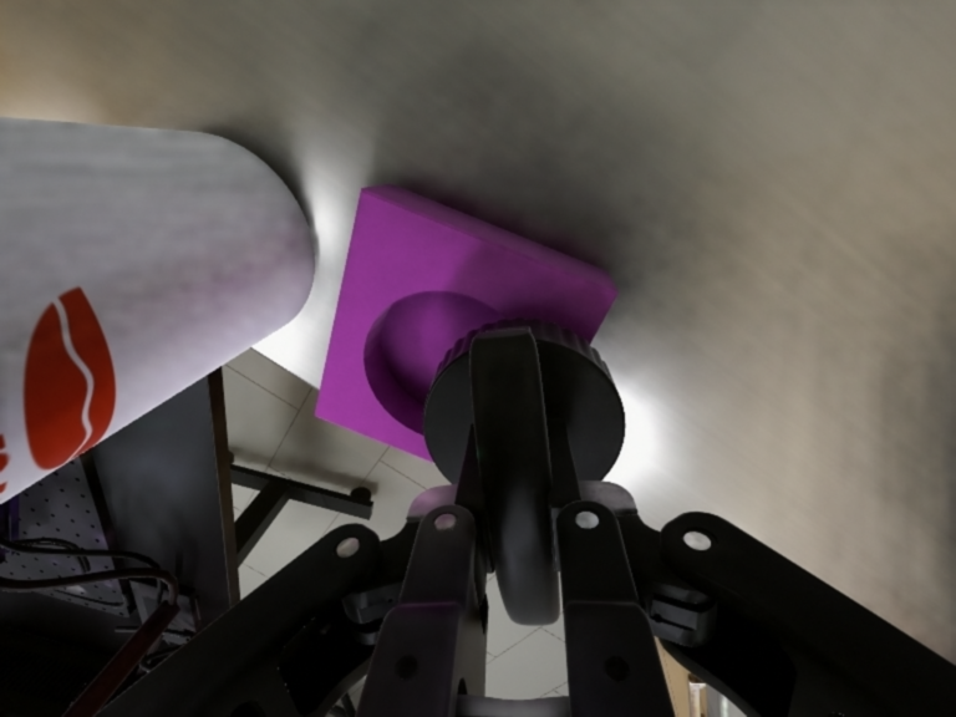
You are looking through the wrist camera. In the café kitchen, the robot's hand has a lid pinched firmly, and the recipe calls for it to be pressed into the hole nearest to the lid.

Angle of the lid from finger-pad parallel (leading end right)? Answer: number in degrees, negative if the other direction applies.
0
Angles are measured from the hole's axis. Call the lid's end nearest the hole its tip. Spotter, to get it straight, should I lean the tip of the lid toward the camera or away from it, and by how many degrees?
Toward the camera, 4°
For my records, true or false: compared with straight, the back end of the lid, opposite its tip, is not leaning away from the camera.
True
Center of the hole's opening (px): [444, 372]
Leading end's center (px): [520, 402]
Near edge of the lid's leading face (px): [549, 319]
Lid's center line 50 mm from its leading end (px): [521, 491]
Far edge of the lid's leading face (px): [496, 472]
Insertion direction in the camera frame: [0.16, -0.43, 0.89]
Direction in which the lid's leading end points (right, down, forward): [0.09, -0.38, 0.92]
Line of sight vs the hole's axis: 31°
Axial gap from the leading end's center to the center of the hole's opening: 10.8 mm
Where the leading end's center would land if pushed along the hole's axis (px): [522, 388]
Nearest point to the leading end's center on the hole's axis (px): [438, 385]
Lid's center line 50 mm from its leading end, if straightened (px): [509, 497]
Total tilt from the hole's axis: 5°
